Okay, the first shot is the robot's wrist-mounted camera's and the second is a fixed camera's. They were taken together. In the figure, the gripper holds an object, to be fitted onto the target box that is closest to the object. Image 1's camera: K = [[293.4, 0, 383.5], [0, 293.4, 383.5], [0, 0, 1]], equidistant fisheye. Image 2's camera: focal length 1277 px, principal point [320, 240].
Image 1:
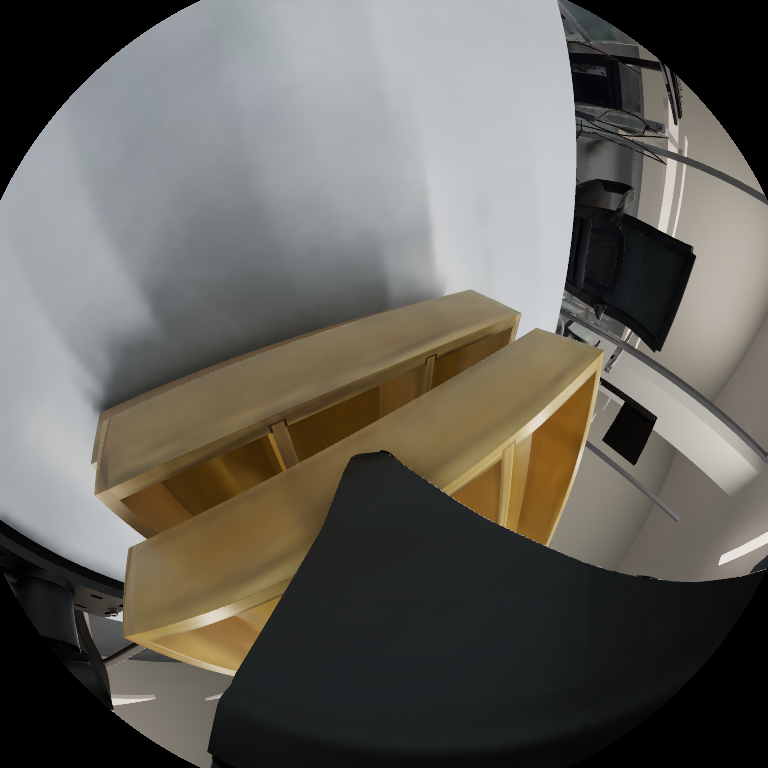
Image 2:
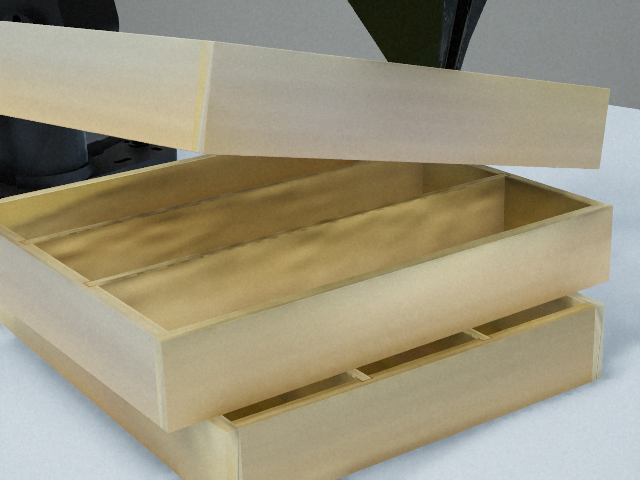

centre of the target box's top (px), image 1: [371, 524]
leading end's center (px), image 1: [414, 567]
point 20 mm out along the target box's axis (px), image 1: [388, 546]
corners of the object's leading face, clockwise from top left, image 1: [127, 547], [536, 327], [511, 547], [345, 657]
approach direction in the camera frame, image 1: [-0.57, -0.52, 0.63]
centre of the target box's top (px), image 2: [279, 206]
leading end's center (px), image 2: [267, 135]
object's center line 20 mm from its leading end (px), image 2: [271, 93]
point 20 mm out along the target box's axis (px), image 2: [277, 168]
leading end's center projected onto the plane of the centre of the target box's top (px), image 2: [270, 213]
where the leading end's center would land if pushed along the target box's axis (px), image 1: [379, 524]
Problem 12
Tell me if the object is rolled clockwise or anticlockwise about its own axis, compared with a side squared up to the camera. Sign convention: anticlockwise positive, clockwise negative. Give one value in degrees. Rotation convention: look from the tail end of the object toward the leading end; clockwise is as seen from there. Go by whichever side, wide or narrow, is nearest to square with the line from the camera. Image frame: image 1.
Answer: -4.5
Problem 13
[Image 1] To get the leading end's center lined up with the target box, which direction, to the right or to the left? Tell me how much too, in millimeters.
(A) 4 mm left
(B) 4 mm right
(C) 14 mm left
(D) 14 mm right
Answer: A
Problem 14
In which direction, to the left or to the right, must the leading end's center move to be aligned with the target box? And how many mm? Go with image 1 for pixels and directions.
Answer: 4 mm left
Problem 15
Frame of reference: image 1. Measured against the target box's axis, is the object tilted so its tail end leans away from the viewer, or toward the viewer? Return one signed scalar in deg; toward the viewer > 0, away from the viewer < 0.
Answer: 14.4
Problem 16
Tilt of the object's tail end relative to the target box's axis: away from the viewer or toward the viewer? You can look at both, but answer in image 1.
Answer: toward
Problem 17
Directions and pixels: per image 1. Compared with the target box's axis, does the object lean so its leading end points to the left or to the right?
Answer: right
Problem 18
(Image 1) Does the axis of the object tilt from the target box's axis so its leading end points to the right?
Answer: yes
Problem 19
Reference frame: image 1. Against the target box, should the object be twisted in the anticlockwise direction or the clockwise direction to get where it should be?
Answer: clockwise
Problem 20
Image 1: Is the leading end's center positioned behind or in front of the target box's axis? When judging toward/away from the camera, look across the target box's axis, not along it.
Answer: behind
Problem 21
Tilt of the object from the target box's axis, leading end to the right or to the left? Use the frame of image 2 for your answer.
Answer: left
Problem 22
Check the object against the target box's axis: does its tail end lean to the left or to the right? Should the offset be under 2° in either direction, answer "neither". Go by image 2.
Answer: right
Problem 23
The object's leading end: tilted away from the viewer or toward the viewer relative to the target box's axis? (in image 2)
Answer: toward
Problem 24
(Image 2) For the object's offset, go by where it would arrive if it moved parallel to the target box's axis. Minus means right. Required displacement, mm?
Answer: -4 mm
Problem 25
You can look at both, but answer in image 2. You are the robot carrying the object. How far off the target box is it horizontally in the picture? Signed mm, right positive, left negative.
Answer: -4 mm
